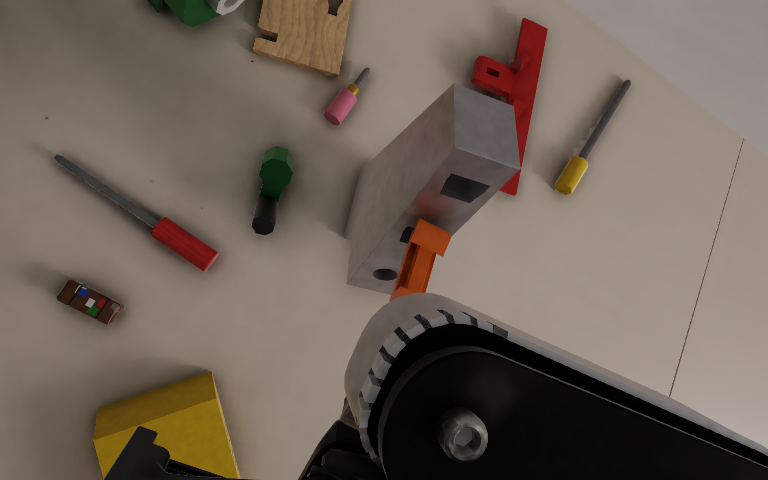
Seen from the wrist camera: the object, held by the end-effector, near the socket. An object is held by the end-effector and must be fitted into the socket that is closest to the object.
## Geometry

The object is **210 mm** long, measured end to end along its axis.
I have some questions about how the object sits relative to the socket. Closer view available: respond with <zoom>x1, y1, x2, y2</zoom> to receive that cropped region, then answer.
<zoom>340, 170, 490, 320</zoom>
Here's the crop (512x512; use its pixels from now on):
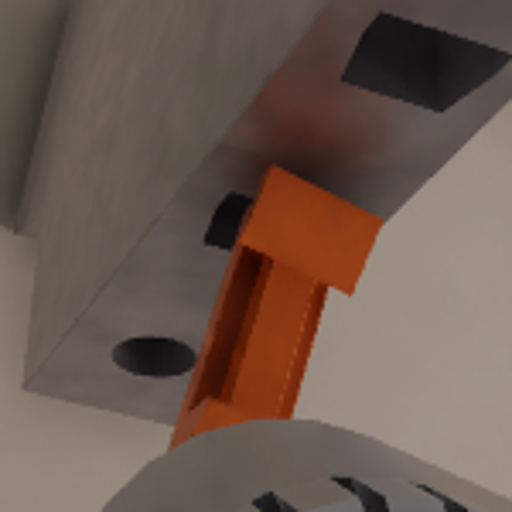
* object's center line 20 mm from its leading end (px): (276, 315)
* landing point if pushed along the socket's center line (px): (307, 190)
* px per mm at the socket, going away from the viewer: 3.2

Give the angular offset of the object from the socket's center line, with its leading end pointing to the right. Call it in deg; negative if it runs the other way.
13

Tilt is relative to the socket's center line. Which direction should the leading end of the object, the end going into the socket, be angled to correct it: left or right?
left

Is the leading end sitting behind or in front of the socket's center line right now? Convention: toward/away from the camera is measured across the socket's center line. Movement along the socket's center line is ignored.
in front
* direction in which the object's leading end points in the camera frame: [0.29, -0.81, 0.51]

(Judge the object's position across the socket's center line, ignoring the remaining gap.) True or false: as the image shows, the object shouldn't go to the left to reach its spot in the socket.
False

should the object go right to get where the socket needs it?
no
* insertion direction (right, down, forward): [0.06, -0.85, 0.53]
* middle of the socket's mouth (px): (268, 232)
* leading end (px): (307, 211)
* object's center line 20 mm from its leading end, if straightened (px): (305, 320)

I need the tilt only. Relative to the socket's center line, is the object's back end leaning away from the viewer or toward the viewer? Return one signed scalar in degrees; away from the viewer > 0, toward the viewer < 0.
-1
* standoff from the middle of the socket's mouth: 4.2 mm
